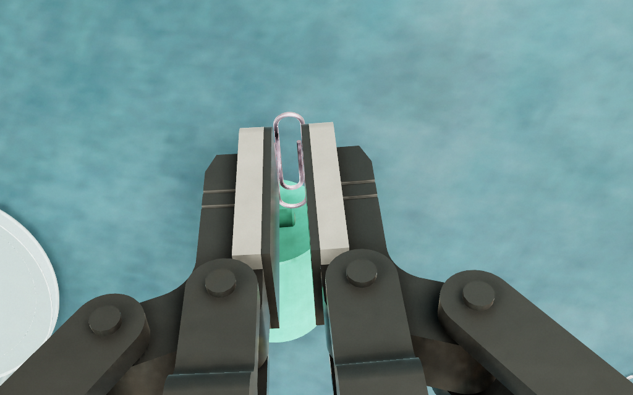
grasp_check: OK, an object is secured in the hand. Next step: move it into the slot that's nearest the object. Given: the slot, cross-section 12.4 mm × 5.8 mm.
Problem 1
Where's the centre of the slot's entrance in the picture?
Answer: (269, 219)
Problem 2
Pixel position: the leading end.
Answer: (293, 207)
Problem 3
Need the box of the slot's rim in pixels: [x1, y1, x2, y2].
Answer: [243, 208, 296, 230]
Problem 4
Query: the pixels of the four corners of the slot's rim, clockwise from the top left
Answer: (243, 212), (294, 208), (296, 226), (243, 230)
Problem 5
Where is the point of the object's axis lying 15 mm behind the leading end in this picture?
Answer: (289, 161)
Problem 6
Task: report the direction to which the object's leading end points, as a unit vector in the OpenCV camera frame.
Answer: [0.04, 0.68, 0.73]
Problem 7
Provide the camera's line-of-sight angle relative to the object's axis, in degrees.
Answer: 42
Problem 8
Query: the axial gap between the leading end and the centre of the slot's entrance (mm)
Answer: 5.4
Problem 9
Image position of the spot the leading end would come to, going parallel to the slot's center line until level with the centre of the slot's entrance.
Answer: (294, 222)
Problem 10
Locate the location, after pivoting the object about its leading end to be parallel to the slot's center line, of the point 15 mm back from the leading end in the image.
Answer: (291, 161)
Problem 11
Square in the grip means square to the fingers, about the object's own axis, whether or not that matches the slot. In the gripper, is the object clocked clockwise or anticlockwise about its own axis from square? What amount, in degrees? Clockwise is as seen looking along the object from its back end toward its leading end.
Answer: 1° anticlockwise
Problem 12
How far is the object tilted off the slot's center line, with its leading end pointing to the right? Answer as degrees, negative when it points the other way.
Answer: 1
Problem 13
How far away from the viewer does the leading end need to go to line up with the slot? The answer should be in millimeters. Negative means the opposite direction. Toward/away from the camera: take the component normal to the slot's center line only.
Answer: 1.8
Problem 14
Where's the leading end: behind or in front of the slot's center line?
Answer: In front
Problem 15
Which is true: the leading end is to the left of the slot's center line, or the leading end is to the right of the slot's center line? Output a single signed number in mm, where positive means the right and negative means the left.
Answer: 5.9
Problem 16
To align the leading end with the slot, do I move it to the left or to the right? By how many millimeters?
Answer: 5.9 mm left
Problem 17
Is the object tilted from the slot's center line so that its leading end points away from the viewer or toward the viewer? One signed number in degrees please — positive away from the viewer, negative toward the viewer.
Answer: 0
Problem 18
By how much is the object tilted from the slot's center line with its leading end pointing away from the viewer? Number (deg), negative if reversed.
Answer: 0
